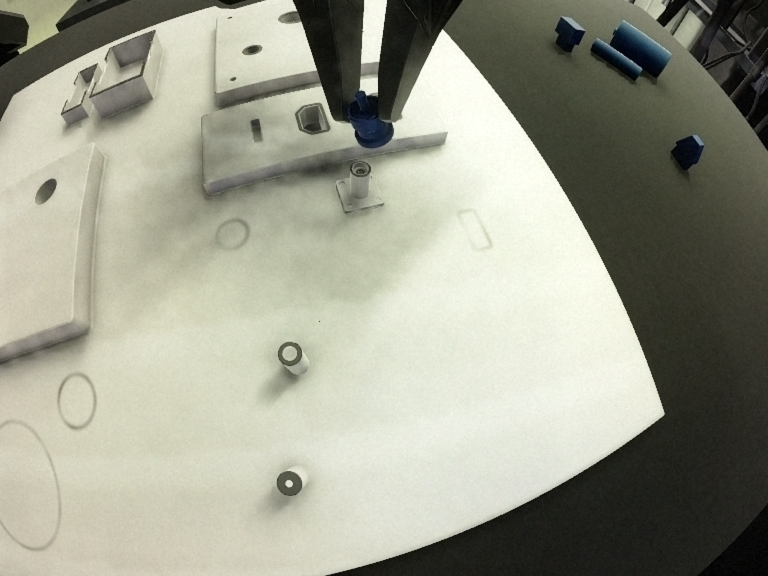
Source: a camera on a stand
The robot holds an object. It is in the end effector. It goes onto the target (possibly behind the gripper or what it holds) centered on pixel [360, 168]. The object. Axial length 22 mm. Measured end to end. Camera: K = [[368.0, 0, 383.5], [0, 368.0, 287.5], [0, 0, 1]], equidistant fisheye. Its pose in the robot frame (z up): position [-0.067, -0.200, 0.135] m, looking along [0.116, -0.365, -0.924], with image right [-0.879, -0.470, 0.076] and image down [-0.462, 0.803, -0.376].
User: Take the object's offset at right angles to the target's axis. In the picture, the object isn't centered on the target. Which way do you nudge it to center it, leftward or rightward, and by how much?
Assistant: Leftward, 4.8 mm
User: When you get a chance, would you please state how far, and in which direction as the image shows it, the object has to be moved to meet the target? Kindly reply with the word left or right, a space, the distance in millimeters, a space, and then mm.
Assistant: left 4.8 mm
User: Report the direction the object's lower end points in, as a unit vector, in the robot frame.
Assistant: [-0.21, -0.22, -0.95]
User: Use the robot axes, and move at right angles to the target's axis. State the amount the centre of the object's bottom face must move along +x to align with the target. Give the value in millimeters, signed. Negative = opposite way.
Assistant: 2.3
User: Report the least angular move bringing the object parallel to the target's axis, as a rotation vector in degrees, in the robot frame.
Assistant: [13, -12, 0]
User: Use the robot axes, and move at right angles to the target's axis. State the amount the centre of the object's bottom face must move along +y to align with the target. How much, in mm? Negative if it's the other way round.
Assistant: 6.1
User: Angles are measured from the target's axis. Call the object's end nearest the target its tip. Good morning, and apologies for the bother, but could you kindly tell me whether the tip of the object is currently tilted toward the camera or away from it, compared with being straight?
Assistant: Away
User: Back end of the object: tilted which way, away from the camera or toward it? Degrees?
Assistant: Toward the camera, 6°
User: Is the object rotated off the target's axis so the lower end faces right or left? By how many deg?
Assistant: 16 degrees right
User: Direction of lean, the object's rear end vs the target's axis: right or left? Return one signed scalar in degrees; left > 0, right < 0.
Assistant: 16
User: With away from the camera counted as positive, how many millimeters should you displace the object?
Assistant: -4.4 mm
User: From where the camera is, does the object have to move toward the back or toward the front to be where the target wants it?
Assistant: front
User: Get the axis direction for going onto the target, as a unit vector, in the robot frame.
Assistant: [0.00, 0.00, -1.00]
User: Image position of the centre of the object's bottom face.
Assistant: [375, 134]
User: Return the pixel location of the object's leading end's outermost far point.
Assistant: [375, 120]
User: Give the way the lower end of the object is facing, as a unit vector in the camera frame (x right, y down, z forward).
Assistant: [0.21, 0.28, 0.94]
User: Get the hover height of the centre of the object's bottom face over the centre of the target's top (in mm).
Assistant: 15.1
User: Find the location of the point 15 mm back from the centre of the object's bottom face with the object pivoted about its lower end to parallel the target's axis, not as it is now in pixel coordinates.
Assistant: [377, 103]
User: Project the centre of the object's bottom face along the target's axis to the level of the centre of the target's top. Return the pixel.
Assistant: [373, 160]
